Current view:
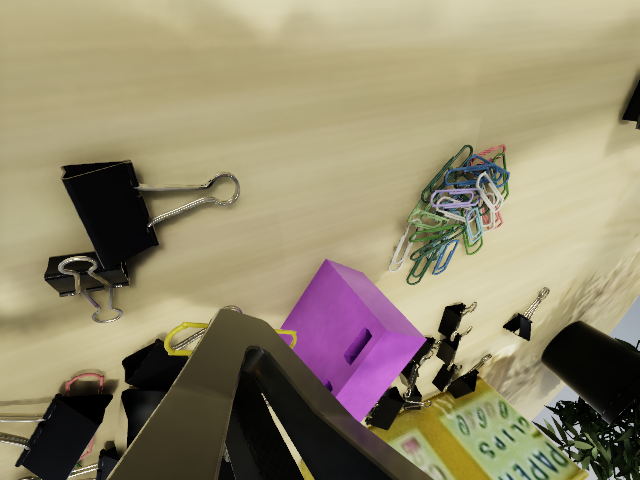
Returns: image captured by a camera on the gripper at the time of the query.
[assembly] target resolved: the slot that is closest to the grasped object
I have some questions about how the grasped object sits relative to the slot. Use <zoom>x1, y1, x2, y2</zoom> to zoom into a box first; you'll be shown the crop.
<zoom>250, 300, 370, 420</zoom>
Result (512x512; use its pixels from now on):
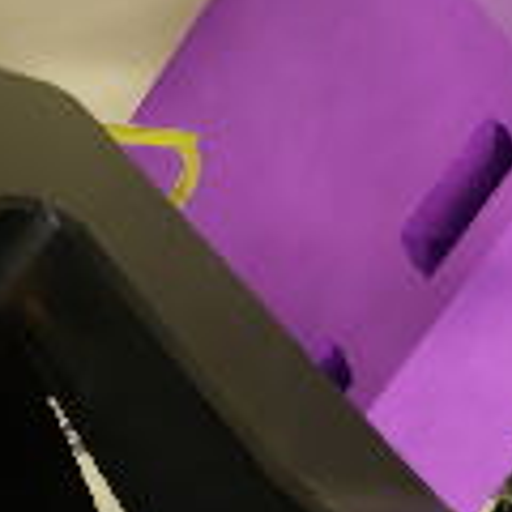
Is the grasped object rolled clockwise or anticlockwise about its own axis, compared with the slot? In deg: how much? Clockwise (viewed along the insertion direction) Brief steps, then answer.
Across its leading end, its midline runs from (163, 232) to (212, 154)
Matched to the slot, that would run from (162, 230) to (214, 156)
So it's rolled about 3° anticlockwise
So: Anticlockwise, 3°
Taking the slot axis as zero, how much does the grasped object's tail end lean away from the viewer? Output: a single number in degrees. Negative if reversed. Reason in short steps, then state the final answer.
Leading end at (188, 193)
10 mm back along its center line: (85, 189)
If it were straight, that would be at (78, 179)
The difference has a component of 7.8 px toward the viewer
At about 7.74 px/mm, that's 7.8 / 7.74 = 1.0 mm
Its tail end leans asin(1.0 / 10) = 6° that way, so its leading end points away from the viewer
So: -6
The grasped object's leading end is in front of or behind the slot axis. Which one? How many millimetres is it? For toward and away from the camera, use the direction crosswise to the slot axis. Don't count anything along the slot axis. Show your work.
Leading end at (188, 193), slot at (458, 196)
Gap along the axis ≈ 28.1 mm
Pushed straight in, it lands at (435, 226)
Its miss has a component of 19.8 px away from the viewer
Scale that way ≈ 8.5 px/mm
Offset = 19.8 / 8.5 = 2.3 mm
So: Behind, 2.3 mm
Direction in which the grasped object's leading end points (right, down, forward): [0.67, 0.27, 0.69]
